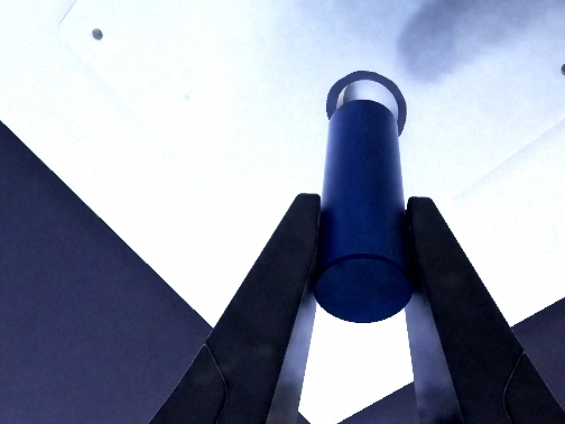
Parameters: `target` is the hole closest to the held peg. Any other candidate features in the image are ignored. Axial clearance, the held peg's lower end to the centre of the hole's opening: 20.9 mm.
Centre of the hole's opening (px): [366, 111]
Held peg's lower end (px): [362, 128]
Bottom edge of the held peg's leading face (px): [362, 157]
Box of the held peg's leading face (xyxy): [328, 98, 397, 157]
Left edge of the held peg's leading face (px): [328, 130]
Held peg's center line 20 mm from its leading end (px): [362, 180]
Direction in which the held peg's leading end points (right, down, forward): [0.01, -0.57, 0.82]
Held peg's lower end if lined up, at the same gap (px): [347, 137]
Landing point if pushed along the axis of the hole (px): [380, 103]

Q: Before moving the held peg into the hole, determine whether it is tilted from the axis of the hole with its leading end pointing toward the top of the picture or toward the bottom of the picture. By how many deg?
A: Up, 12 degrees

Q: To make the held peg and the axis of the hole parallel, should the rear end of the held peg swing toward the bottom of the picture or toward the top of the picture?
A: Up

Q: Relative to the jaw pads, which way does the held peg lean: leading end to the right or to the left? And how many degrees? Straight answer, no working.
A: 0 degrees

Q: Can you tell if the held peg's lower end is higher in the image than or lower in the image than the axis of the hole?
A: Higher

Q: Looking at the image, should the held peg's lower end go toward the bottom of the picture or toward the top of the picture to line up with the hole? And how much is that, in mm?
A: Down, 2 mm
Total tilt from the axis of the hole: 18 degrees
